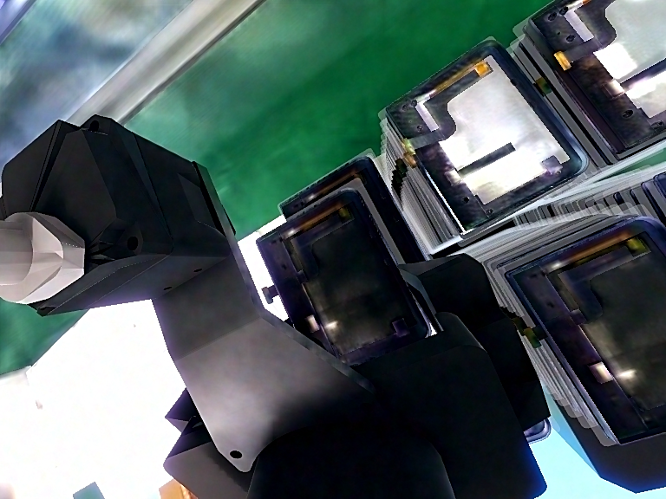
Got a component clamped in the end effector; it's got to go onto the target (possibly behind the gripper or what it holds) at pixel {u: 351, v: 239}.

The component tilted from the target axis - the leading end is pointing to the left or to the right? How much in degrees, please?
Left, 0.6°

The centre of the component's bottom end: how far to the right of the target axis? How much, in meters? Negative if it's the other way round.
-0.007

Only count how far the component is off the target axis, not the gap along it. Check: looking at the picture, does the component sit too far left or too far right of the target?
Too far left

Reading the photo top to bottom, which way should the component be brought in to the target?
Toward the top

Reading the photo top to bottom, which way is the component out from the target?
Toward the bottom

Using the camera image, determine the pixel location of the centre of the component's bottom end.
(338, 283)

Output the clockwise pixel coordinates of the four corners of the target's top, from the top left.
(278, 204), (367, 150), (440, 282), (336, 328)

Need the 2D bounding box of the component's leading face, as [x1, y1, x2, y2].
[252, 176, 446, 388]

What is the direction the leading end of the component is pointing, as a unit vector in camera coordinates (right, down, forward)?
[0.24, 0.03, 0.97]

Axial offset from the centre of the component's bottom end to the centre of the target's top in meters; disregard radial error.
Unclear from nearly end-on: probably 0.004 to 0.024 m. A side view would help.

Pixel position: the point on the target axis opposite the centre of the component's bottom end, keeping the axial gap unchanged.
(347, 238)

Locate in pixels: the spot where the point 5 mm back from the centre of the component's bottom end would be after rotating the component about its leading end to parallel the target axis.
(337, 284)

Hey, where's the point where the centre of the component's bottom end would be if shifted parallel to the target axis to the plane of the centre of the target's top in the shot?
(343, 280)
